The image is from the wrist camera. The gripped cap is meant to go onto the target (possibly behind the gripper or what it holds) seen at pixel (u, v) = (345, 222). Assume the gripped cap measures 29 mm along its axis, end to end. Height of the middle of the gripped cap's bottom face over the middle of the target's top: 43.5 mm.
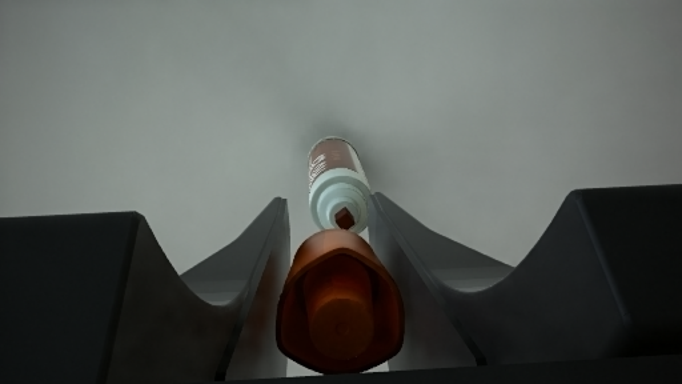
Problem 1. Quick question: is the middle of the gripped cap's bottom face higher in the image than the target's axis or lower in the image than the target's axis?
Higher
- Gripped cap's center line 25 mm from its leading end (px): (340, 319)
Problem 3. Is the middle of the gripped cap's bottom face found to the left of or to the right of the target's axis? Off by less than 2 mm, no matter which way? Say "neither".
Left
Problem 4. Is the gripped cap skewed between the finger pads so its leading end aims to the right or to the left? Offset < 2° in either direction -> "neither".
neither
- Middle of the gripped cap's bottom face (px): (334, 270)
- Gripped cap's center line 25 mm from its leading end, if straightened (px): (340, 319)
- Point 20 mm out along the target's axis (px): (349, 244)
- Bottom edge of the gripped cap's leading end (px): (335, 311)
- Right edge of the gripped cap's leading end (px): (378, 269)
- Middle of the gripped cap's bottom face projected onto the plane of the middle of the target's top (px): (329, 217)
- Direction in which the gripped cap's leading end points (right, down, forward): [-0.04, -0.18, 0.98]
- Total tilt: 0°
